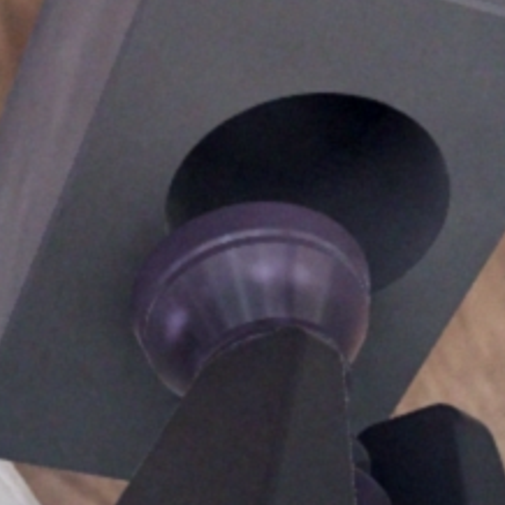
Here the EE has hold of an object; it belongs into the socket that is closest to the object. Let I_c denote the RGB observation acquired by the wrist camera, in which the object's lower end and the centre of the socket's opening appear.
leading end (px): x=249, y=295
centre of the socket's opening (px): x=308, y=208
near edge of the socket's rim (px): x=288, y=96
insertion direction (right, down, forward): [-0.10, -0.57, 0.81]
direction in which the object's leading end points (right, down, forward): [-0.14, -0.54, 0.83]
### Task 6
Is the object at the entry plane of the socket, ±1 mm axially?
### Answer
yes
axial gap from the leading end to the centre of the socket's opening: 0.8 mm
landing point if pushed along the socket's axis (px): x=248, y=288
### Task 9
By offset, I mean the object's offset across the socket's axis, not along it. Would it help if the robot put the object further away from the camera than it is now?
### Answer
No
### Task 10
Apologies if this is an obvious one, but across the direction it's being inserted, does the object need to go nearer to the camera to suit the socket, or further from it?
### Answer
nearer
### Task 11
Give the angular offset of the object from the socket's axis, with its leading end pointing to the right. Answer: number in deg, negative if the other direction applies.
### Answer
-3
